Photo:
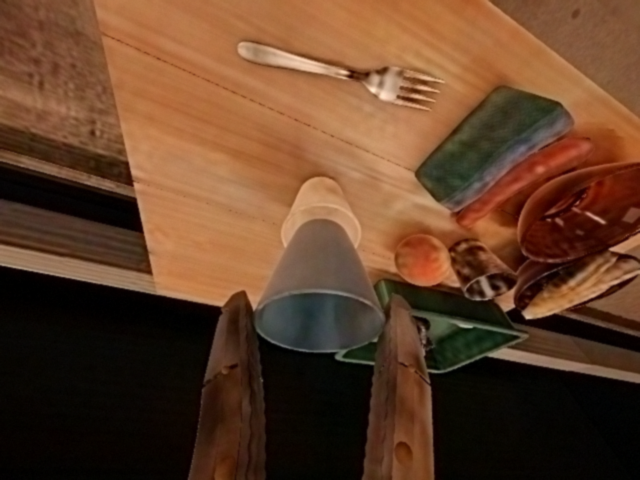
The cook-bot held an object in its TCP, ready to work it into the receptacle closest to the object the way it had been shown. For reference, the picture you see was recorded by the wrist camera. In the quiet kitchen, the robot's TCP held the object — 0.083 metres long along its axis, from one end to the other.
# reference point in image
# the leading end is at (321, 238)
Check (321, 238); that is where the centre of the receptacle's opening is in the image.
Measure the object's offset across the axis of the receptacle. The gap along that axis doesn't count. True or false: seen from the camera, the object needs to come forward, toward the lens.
False
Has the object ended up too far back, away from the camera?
No
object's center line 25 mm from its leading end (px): (320, 259)
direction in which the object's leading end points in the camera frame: [0.02, -0.68, 0.74]
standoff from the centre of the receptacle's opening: 32.5 mm
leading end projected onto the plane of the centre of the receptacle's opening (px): (320, 217)
